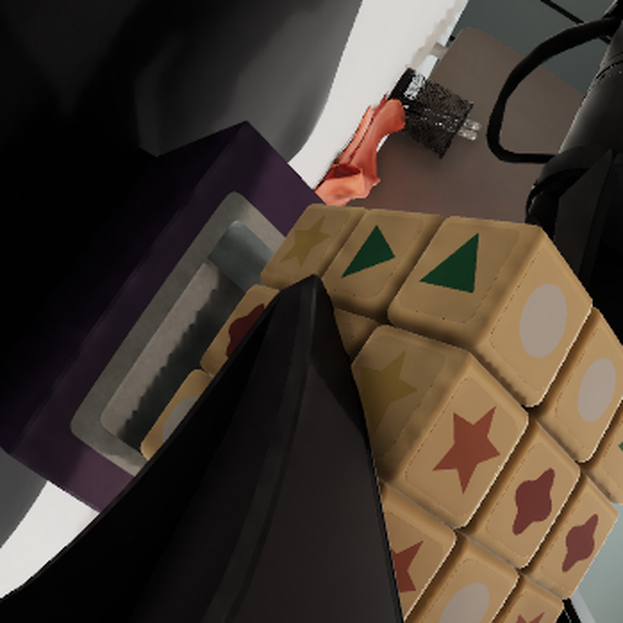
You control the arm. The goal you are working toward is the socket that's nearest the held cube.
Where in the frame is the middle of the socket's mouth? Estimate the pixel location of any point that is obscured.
(254, 385)
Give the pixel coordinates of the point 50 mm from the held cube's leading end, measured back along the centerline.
(495, 484)
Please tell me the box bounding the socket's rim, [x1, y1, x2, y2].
[95, 215, 380, 541]
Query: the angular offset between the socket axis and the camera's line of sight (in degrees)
33°
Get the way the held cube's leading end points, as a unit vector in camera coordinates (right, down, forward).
[-0.52, -0.17, 0.84]
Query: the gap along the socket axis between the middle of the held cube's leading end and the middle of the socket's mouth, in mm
32.4 mm
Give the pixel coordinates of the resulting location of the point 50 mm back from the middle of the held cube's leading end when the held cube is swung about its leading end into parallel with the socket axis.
(517, 430)
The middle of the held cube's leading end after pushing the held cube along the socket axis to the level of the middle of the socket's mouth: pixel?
(239, 380)
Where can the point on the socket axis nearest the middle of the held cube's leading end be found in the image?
(337, 401)
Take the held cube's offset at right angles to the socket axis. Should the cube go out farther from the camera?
Yes
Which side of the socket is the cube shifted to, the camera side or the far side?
The camera side, 4.8 mm.
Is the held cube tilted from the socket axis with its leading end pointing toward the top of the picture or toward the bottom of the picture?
Up
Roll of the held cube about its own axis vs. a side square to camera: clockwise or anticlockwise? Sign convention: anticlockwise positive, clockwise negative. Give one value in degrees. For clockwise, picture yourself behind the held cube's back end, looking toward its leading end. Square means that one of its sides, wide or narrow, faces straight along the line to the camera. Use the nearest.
-8
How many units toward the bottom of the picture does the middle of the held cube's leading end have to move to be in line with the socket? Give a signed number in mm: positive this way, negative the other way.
+0.5
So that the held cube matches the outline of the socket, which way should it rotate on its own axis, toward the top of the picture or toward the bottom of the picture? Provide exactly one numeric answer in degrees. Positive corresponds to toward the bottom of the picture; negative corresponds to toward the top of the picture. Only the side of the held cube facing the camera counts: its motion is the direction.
-3
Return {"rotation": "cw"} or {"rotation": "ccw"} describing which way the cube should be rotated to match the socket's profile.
{"rotation": "cw"}
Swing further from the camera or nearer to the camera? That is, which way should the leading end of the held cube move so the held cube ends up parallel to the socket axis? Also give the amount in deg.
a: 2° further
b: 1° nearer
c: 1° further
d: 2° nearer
d
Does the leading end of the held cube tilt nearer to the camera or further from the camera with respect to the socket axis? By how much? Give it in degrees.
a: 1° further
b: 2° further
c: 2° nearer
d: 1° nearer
b
